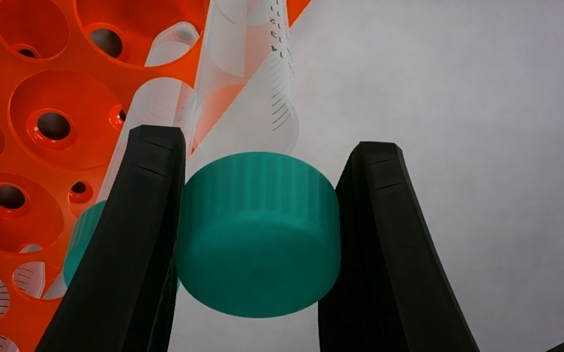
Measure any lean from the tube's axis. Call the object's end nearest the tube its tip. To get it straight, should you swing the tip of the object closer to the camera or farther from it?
farther
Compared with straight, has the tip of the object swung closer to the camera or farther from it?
closer
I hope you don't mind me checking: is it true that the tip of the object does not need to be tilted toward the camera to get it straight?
Yes
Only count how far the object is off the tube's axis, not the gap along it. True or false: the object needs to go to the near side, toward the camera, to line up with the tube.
True
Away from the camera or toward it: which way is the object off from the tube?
away
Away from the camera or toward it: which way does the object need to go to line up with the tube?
toward
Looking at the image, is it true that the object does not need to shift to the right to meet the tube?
Yes
